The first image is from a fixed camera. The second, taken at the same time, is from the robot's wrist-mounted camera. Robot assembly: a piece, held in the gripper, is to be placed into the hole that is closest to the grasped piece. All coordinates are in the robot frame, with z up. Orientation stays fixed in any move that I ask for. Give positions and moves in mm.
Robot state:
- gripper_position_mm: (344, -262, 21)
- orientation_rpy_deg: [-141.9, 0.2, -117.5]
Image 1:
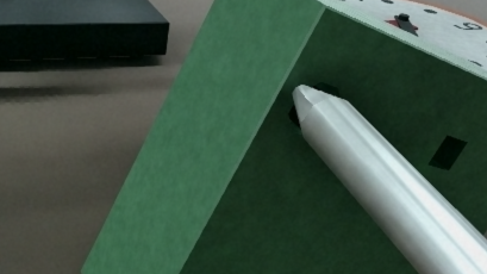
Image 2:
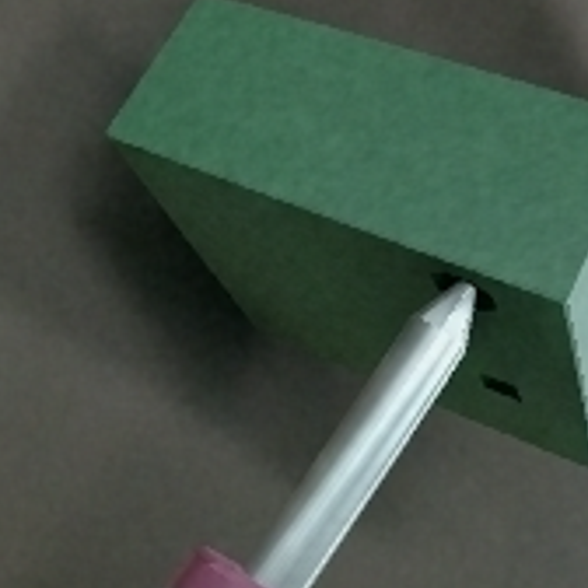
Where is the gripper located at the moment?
(344, -262, 21)
